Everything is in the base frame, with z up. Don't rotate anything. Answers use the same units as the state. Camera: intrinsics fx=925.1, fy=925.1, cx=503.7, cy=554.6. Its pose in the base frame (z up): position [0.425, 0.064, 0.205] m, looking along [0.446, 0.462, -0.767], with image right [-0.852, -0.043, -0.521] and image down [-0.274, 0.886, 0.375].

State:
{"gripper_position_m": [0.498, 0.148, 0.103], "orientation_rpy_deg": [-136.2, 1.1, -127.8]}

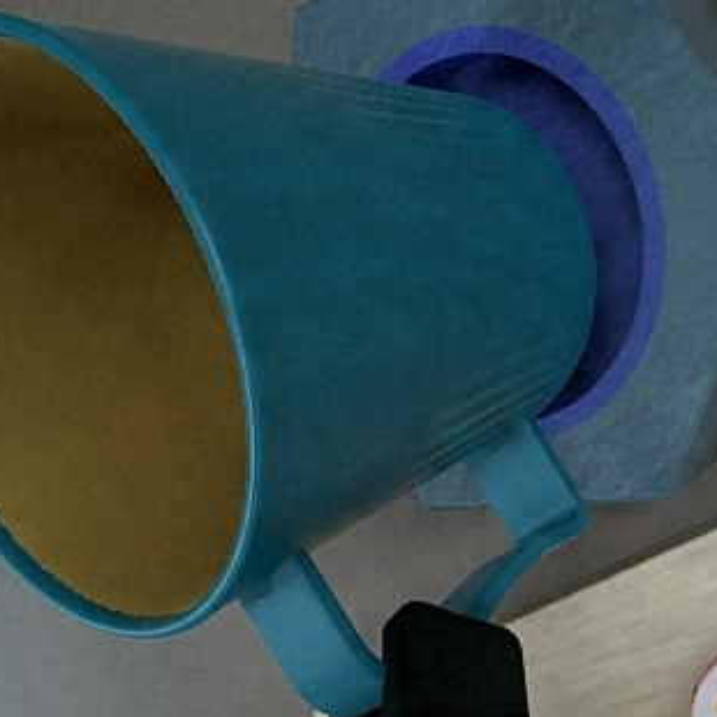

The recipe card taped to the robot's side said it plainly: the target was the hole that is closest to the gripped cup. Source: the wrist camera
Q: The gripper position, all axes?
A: [0.498, 0.148, 0.103]

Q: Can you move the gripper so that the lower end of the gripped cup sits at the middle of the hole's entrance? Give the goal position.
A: [0.494, 0.143, 0.100]
